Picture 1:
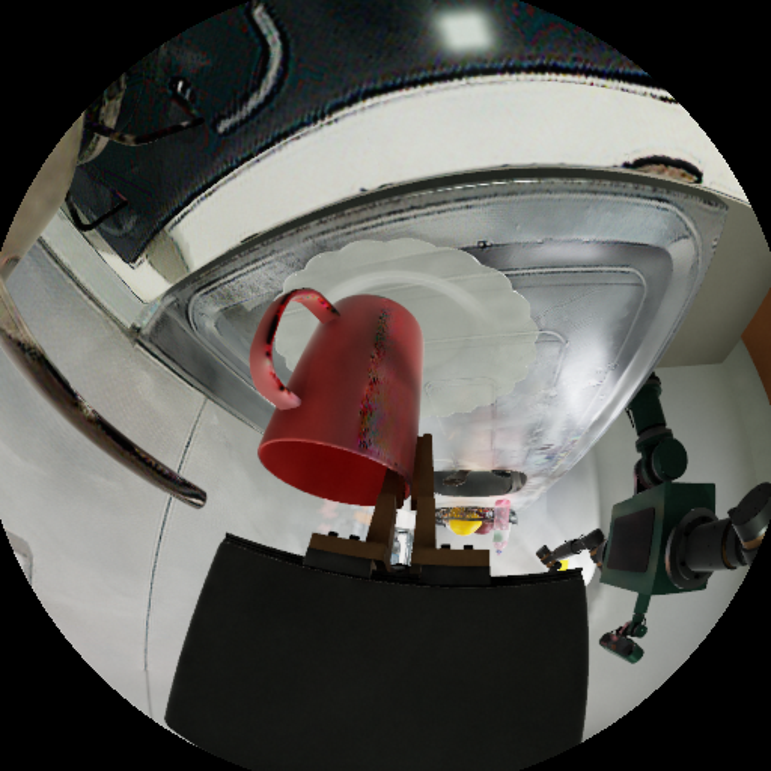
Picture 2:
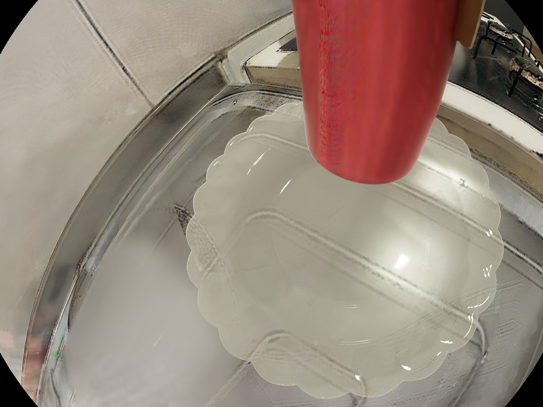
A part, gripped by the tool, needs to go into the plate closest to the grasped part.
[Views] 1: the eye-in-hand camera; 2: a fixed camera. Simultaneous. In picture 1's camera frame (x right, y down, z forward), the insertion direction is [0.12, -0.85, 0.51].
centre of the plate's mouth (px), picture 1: x=400, y=360
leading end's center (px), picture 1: x=370, y=337
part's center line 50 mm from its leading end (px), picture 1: x=355, y=390
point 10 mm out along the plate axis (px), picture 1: x=399, y=370
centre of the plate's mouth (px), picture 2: x=349, y=202
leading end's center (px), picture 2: x=361, y=142
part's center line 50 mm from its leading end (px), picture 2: x=371, y=70
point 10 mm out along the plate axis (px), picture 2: x=349, y=193
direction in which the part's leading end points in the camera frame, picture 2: [0.15, 0.58, 0.80]
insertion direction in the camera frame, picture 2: [0.28, 0.45, 0.85]
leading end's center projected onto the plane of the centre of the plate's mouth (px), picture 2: x=361, y=150
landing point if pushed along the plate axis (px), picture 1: x=372, y=329

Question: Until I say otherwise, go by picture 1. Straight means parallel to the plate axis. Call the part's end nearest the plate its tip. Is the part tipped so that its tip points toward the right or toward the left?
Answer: Its tip points toward the right.

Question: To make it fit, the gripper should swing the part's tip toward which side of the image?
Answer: Left

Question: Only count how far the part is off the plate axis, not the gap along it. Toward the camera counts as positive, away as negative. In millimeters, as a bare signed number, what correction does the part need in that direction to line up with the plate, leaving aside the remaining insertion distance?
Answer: -32.4

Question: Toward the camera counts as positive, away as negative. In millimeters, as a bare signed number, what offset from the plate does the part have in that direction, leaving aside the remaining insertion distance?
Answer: 32.4

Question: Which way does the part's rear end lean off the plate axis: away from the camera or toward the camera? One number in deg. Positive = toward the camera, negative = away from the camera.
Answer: 10

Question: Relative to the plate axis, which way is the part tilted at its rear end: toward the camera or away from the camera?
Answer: toward
